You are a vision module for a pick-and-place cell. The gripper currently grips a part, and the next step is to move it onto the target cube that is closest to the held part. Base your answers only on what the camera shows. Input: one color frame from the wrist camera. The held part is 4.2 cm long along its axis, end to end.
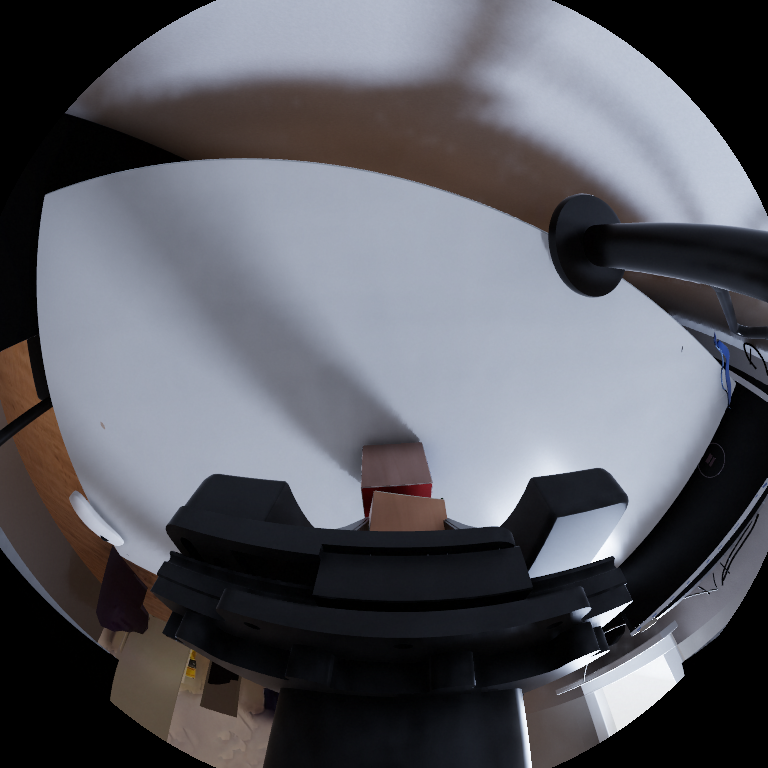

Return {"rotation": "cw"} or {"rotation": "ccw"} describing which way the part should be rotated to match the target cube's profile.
{"rotation": "ccw"}
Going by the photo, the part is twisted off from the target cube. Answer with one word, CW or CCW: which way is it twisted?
CW
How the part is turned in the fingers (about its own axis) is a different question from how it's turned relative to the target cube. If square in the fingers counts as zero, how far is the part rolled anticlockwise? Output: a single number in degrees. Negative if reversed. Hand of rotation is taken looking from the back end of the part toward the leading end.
-11
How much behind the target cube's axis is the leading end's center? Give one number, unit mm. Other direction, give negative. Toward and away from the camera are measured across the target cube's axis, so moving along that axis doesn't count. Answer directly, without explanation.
-0.3
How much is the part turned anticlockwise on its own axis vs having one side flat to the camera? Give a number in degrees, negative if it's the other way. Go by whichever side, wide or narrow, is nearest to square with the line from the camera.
-11
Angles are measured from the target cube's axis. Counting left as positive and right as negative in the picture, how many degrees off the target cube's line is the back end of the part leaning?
5°
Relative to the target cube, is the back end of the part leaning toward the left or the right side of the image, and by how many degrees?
Toward the left side, 5 degrees
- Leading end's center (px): (402, 516)
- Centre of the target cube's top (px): (397, 509)
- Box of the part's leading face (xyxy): [365, 488, 444, 539]
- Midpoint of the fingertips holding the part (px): (403, 523)
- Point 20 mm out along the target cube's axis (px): (400, 535)
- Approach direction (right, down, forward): [-0.04, -0.39, 0.92]
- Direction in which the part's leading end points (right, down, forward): [0.05, -0.39, 0.92]
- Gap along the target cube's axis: 6.3 mm
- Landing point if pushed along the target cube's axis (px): (402, 508)
